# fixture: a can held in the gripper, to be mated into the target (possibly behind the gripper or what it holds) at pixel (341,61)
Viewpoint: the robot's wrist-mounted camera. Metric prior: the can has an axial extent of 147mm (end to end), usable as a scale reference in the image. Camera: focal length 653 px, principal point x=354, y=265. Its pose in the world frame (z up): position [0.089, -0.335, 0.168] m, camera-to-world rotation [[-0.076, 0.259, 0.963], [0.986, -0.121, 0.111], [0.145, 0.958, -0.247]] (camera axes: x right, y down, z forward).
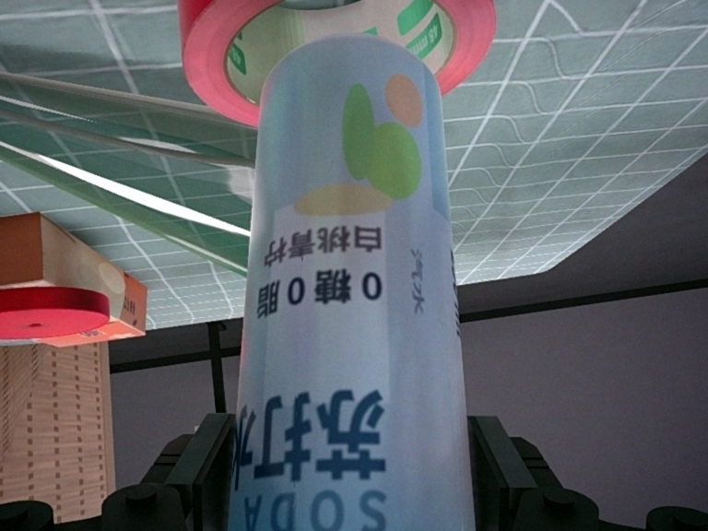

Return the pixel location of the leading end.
x=351, y=86
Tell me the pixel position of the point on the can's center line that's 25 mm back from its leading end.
x=351, y=156
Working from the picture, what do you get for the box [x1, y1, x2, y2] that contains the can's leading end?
[275, 28, 426, 132]
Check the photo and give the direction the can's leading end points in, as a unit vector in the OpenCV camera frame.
[0.00, -0.90, 0.44]
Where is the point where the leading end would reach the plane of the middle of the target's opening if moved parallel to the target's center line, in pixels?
x=341, y=26
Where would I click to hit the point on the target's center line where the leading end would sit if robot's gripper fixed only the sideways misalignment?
x=350, y=116
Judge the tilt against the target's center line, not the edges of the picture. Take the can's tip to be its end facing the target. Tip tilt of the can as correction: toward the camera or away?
As correction, the tip should be tilted 12° toward the camera.
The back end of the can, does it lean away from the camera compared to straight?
No
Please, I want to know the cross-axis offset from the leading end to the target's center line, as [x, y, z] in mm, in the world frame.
[18.6, 1.1, 0.0]
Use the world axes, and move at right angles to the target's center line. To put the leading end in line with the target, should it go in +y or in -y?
+y
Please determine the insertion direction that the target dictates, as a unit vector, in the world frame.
[0.00, 0.00, -1.00]
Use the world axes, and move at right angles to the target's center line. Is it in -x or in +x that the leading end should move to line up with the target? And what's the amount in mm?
19 mm +x
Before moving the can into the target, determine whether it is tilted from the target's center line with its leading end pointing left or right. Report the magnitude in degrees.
7° right
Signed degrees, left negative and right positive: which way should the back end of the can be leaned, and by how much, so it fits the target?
+7°
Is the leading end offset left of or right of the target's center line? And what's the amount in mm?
2 mm right
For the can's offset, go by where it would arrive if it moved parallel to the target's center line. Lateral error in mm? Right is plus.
2 mm
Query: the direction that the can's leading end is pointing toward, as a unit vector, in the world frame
[0.19, 0.16, -0.97]
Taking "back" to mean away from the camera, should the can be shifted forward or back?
back
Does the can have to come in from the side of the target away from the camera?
No
